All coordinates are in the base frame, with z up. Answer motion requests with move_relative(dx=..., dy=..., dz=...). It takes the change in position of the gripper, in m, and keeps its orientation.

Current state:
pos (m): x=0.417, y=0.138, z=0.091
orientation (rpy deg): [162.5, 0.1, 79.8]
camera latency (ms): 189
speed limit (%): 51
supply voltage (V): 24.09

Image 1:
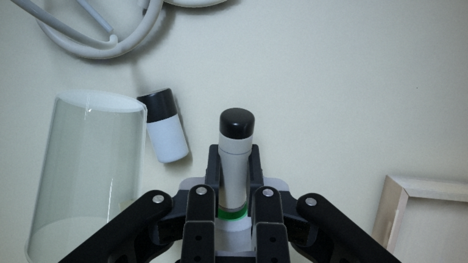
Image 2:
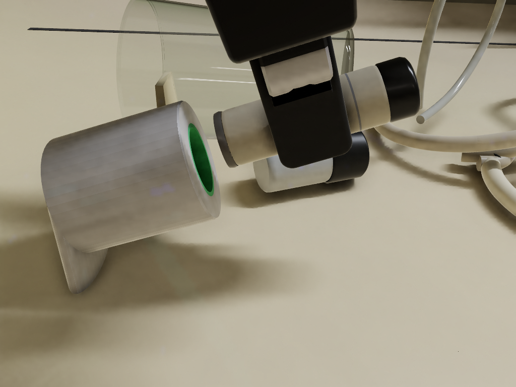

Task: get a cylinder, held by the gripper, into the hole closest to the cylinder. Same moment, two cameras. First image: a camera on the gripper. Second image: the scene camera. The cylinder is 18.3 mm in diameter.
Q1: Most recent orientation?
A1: [162.5, 0.1, 79.8]
